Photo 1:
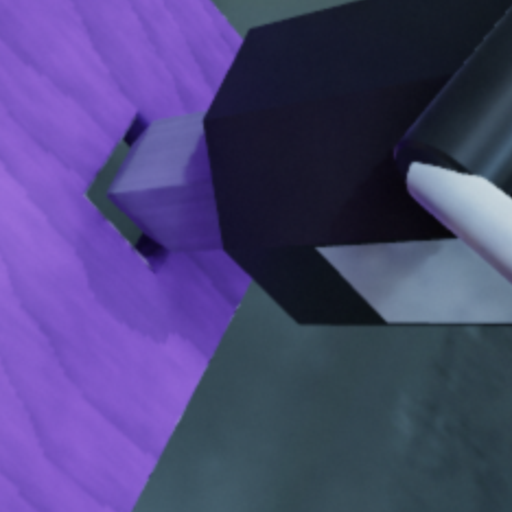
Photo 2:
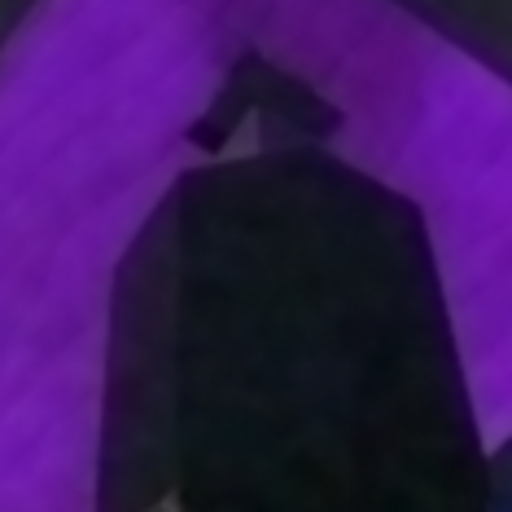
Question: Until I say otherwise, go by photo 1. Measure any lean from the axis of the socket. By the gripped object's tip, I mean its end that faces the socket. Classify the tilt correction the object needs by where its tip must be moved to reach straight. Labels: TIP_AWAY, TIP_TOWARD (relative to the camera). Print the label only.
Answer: TIP_AWAY

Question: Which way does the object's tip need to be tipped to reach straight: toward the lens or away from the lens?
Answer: Away from the lens, by 2°.

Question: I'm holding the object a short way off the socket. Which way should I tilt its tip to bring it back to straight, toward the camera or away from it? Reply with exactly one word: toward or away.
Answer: away

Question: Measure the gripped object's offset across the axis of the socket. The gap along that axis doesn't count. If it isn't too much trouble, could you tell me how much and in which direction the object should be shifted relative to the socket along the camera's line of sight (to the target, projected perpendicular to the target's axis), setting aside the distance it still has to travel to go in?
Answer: 1.9 mm away from the camera

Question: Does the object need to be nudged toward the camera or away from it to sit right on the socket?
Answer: Away from it

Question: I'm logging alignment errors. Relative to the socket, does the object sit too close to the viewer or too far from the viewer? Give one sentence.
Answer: It sits too close to the viewer.

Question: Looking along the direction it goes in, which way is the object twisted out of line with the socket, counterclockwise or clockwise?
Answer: It's twisted 4° counterclockwise out of line.
